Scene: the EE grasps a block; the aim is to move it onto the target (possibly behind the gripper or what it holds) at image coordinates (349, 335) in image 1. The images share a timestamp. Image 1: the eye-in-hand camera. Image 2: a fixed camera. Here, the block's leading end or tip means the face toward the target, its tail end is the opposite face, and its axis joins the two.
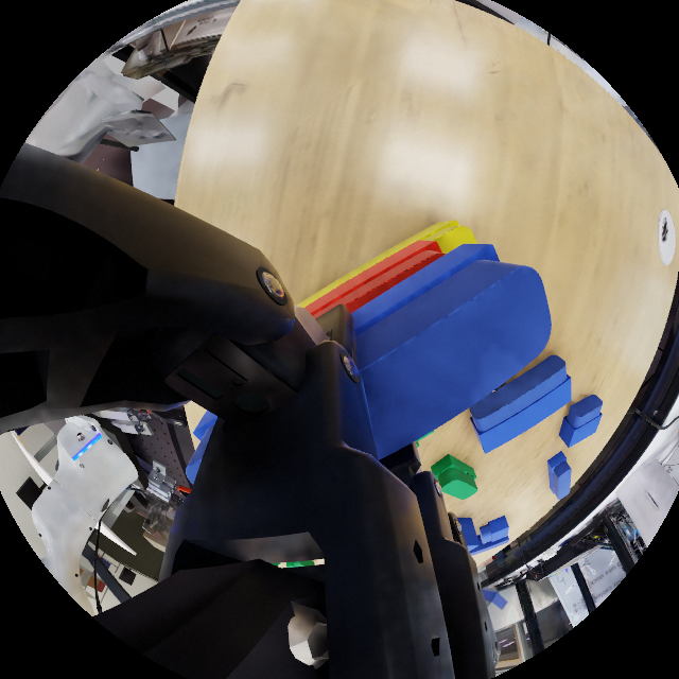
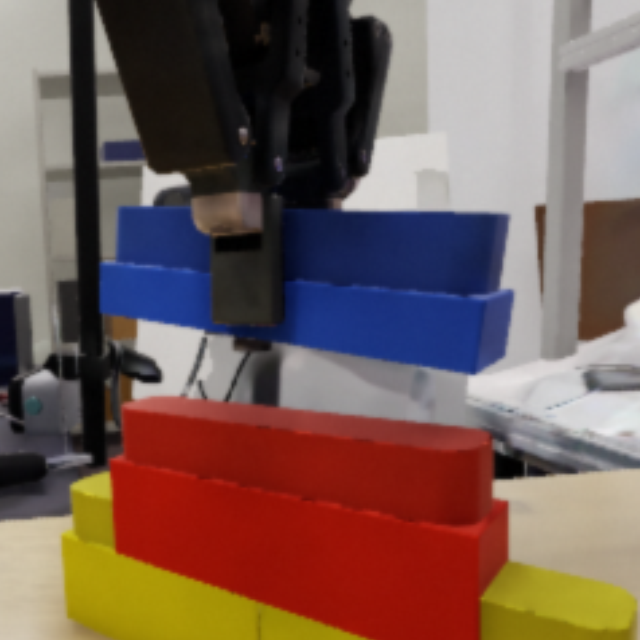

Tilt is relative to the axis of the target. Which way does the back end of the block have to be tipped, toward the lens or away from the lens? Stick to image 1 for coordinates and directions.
Away from the lens
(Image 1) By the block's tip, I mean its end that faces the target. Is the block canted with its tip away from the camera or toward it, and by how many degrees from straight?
Tip away from the camera, 4°
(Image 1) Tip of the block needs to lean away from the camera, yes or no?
No
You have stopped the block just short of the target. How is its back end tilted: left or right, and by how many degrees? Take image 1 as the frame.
Right, 6°
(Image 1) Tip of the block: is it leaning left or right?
Left.
